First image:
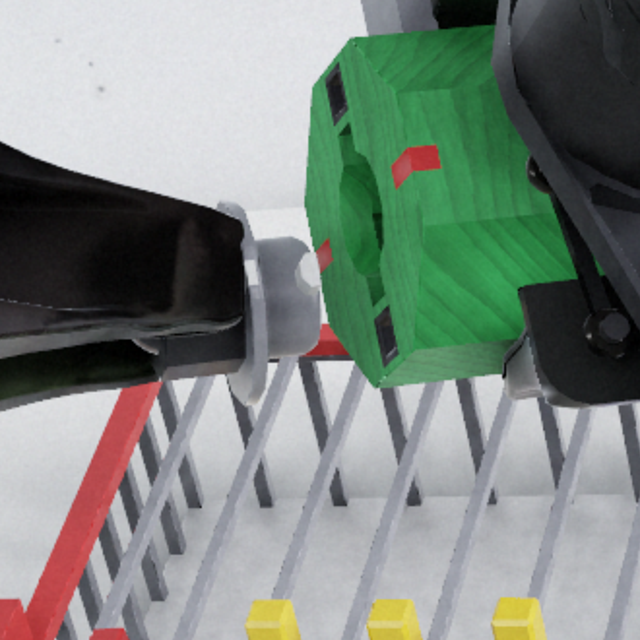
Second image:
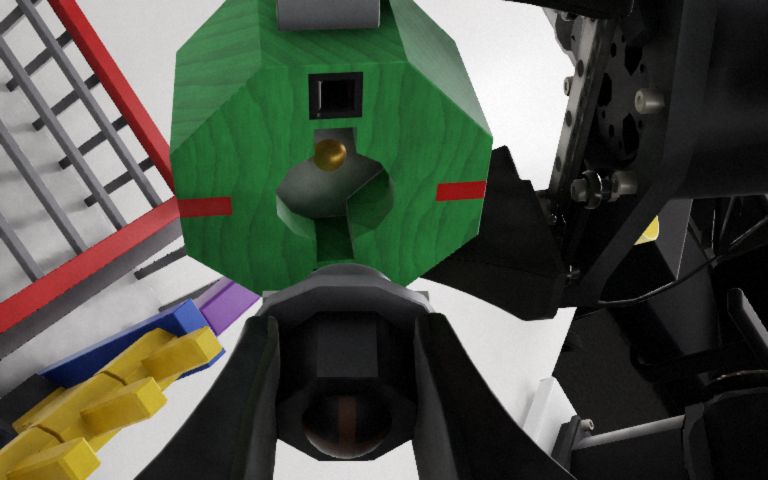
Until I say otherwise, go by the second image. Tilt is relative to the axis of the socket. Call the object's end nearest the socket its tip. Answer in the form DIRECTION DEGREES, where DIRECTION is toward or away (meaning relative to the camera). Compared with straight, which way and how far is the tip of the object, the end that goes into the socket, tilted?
away 2

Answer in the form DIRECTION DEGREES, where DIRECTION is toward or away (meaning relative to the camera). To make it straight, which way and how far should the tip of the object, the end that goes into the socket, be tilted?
toward 2

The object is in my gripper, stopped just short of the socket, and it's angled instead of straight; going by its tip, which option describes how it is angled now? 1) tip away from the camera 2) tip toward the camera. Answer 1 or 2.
1

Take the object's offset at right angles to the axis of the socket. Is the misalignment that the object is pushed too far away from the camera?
Yes

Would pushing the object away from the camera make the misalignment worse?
Yes

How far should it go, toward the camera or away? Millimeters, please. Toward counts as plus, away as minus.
+16 mm

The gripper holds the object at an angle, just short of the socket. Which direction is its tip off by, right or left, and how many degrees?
Right, 6 degrees
